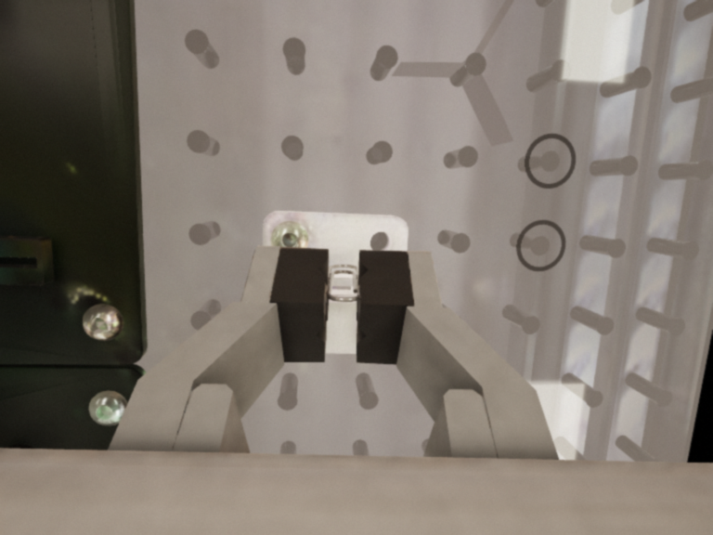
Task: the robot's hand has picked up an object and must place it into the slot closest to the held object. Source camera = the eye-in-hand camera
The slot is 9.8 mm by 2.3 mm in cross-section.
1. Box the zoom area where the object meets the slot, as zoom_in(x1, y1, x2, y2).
zoom_in(290, 200, 410, 320)
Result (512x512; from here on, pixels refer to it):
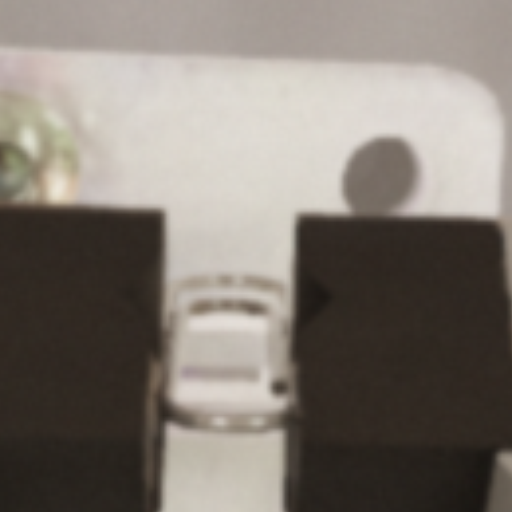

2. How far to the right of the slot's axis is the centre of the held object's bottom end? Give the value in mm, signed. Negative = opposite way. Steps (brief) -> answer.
Leading end at (230, 280), slot at (193, 384)
Gap along the axis ≈ 3.2 mm
Pushed straight in, it lands at (226, 271)
Its miss has a component of 33.2 px right
Scale that way ≈ 15.97 px/mm
Offset = 33.2 / 15.97 = 2.1 mm
Answer: 2.1

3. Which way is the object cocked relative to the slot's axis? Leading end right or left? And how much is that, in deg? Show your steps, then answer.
Leading end at (230, 280)
30 mm back along its center line: (223, 399)
If it were straight, that would be at (279, 393)
The difference has a component of 56.5 px left
At about 22.33 px/mm, that's 56.5 / 22.33 = 2.5 mm
Its tail end leans asin(2.5 / 30) = 5° that way, so its leading end points right
Answer: 5 degrees right

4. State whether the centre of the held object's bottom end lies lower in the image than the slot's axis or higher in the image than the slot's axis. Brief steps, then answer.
Leading end at (230, 280), slot at (193, 384)
Gap along the axis ≈ 3.2 mm
Pushed straight in, it lands at (226, 271)
Its miss has a component of 112.6 px toward the top of the picture
Scale that way ≈ 15.68 px/mm
Offset = 112.6 / 15.68 = 7.2 mm
Answer: Higher
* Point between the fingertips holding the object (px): (229, 287)
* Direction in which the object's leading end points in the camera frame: [-0.02, -0.18, 0.98]
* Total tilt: 5 degrees
